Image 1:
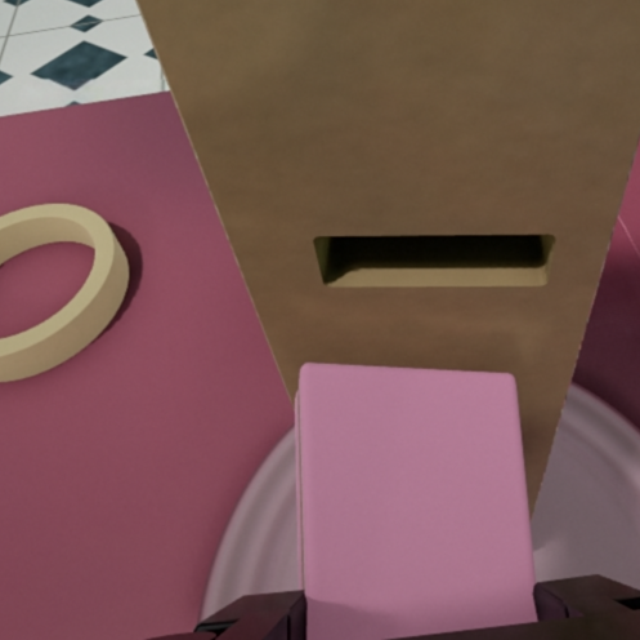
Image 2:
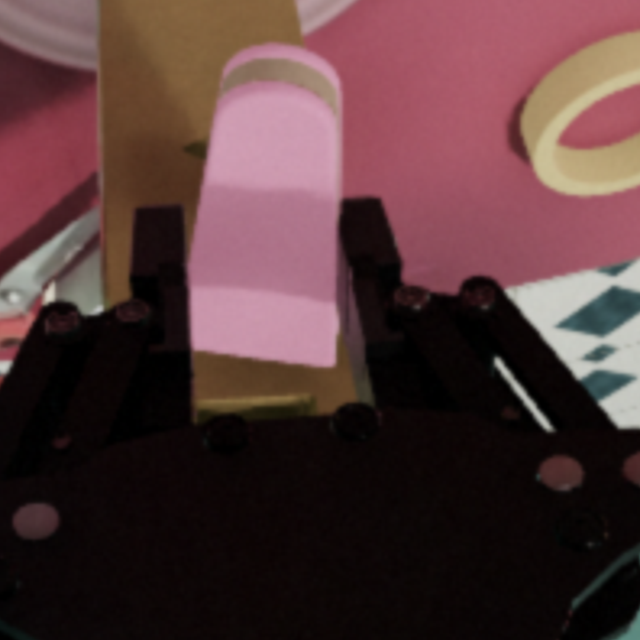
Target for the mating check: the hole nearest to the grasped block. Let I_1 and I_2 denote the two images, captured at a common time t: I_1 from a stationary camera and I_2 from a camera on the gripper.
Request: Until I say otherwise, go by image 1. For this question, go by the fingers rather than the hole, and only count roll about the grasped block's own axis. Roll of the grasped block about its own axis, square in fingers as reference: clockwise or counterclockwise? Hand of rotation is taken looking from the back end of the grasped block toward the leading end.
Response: Clockwise
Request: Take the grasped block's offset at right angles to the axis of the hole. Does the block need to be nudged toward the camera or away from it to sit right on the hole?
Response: Toward it
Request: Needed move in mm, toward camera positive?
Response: 14.1 mm
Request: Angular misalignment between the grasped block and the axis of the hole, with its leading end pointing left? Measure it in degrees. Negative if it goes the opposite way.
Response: +4
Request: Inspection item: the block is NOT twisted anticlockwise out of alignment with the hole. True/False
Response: True
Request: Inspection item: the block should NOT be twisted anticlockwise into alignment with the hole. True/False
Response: False
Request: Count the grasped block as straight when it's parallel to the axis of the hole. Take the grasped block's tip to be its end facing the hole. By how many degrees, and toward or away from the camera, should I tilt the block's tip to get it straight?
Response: 2 degrees, toward the camera.
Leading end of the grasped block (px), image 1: (405, 381)
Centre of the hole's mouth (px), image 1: (434, 262)
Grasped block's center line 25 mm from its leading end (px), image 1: (414, 591)
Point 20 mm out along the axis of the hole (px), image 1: (435, 404)
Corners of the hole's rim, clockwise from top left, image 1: (311, 236), (557, 234), (547, 286), (323, 287)
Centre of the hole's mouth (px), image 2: (235, 426)
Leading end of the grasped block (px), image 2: (257, 337)
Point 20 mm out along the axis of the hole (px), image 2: (247, 382)
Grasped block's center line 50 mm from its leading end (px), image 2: (273, 196)
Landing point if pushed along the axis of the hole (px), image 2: (251, 362)
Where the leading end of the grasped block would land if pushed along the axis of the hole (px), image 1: (406, 315)
